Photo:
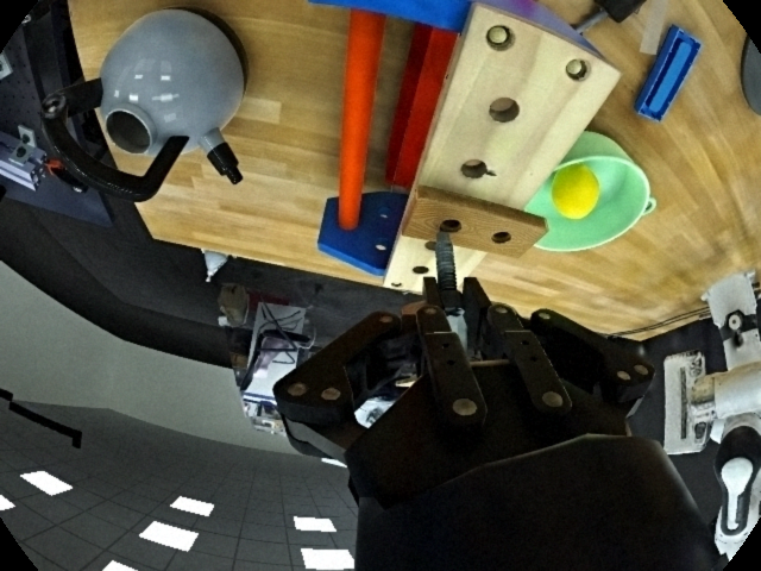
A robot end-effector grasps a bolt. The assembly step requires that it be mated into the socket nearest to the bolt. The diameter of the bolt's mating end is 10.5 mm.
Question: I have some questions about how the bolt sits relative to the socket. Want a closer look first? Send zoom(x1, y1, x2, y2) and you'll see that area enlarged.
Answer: zoom(370, 170, 490, 290)
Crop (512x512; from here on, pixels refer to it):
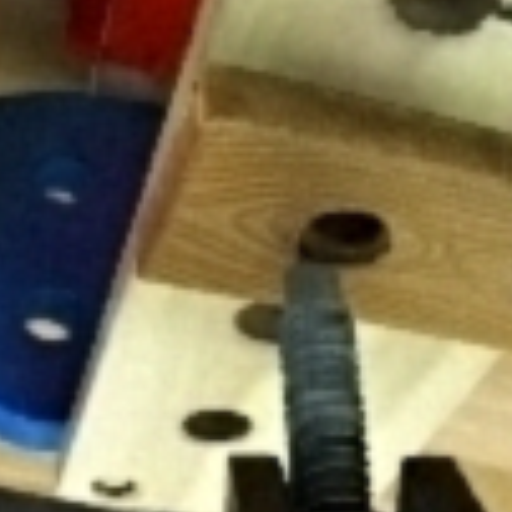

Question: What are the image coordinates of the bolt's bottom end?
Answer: (310, 275)

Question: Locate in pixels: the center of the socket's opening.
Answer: (345, 240)

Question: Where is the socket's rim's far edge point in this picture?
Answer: (346, 266)

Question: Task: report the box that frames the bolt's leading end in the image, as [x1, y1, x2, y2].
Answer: [282, 258, 339, 291]

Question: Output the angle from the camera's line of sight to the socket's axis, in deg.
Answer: 54 deg

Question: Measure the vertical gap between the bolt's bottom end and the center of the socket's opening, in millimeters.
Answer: 2 mm

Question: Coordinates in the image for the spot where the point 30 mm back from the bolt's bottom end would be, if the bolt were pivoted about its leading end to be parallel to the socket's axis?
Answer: (315, 458)

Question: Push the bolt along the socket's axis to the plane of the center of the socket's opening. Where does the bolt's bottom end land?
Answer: (310, 264)

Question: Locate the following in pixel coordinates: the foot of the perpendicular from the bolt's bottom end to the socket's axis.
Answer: (345, 251)

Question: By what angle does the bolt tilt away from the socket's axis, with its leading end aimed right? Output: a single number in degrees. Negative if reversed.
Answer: -3

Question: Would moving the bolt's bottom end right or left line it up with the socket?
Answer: right

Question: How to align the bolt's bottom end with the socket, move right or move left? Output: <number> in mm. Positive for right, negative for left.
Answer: +5

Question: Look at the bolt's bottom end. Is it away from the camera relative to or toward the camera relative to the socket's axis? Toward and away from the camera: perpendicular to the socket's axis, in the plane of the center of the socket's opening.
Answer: away

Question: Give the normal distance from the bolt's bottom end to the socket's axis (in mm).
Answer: 8 mm
